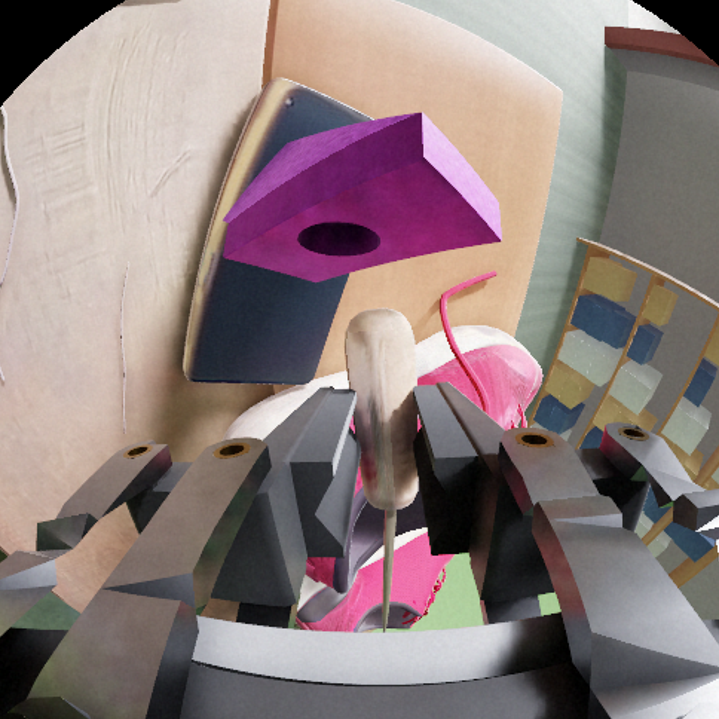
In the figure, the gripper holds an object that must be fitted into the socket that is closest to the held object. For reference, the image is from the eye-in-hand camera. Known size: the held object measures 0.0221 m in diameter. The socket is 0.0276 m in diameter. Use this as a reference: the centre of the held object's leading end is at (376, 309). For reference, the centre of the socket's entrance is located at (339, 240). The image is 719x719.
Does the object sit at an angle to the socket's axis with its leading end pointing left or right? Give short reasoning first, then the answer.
Leading end at (376, 309)
50 mm back along its center line: (388, 455)
If it were straight, that would be at (371, 468)
The difference has a component of 20.1 px right
At about 3.0 px/mm, that's 20.1 / 3.0 = 6.7 mm
Its rear end leans asin(6.7 / 50) = 8° that way, so its leading end points left
Answer: left
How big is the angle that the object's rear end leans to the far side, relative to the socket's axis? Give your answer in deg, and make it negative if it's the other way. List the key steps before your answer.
If it were straight, the object would be seen about 76° from end-on
It's seen about 91° from end-on
Its rear end leans 91 - 76 = 15° to the far side, so its leading end points to the near side
Answer: 15
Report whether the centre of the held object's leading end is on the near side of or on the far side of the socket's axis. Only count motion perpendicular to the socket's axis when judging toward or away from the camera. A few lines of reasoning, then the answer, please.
Leading end at (376, 309), socket at (339, 240)
Gap along the axis ≈ 24.7 mm
Pushed straight in, it lands at (379, 238)
Its miss has a component of 4.4 px to the near side
Scale that way ≈ 1.25 px/mm
Offset = 4.4 / 1.25 = 3.5 mm
Answer: near side
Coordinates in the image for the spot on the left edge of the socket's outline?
(297, 240)
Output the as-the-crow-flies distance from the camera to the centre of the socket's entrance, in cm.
11.9 cm
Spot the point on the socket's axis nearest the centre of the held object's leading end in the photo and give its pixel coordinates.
(334, 310)
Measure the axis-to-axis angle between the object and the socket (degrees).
17 deg
